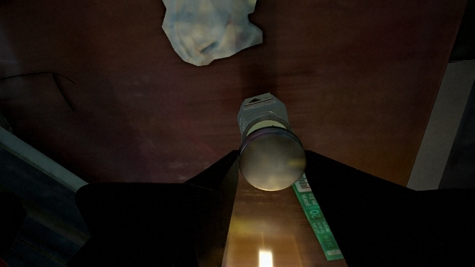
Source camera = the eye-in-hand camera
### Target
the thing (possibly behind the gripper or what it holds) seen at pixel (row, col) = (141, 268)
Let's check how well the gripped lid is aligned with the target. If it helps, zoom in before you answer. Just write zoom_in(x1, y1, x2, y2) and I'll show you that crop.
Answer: zoom_in(220, 100, 320, 200)
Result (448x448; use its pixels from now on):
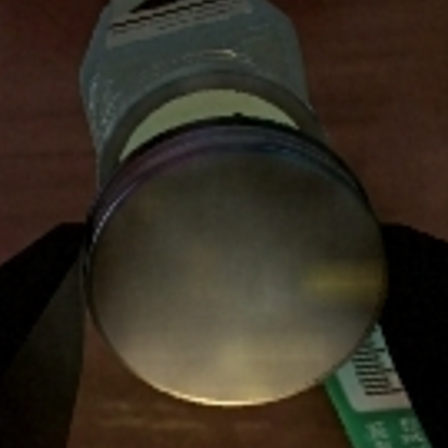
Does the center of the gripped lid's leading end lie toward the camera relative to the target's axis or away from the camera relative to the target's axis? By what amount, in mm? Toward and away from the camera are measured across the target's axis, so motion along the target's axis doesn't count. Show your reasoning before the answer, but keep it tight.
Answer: Leading end at (225, 251), target at (216, 186)
Gap along the axis ≈ 9.5 mm
Pushed straight on, it lands at (219, 223)
Its miss has a component of 37.5 px away from the camera
Scale that way ≈ 5.44 px/mm
Offset = 37.5 / 5.44 = 6.9 mm
=> 6.9 mm away
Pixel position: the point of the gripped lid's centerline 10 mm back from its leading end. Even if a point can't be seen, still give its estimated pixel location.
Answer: (233, 285)
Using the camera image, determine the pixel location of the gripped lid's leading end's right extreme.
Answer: (373, 219)
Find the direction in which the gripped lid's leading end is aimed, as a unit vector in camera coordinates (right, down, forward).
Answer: [0.08, -0.35, 0.93]
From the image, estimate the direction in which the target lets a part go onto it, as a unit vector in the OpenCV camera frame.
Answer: [0.08, -0.35, 0.93]
